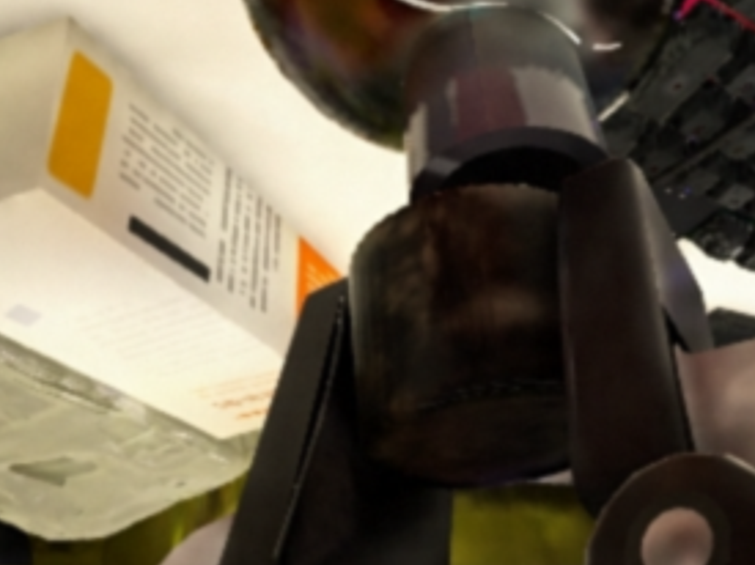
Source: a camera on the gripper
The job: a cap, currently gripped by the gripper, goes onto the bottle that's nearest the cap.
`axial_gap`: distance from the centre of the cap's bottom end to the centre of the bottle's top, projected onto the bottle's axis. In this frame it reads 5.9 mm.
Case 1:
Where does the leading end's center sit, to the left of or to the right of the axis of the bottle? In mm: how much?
Left, 5 mm
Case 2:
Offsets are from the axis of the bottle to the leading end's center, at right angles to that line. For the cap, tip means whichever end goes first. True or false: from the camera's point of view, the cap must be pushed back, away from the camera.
False
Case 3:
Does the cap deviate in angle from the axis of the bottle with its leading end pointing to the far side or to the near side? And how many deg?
Far side, 1°
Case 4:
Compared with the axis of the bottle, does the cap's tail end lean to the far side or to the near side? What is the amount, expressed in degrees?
Near side, 1°
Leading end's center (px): (479, 264)
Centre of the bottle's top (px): (513, 199)
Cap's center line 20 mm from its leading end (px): (505, 442)
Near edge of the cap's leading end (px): (462, 183)
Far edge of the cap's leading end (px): (492, 325)
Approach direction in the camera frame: [-0.17, -0.87, 0.47]
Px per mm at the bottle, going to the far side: 5.7
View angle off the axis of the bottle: 53°
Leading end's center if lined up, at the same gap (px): (521, 244)
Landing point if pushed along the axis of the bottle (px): (473, 219)
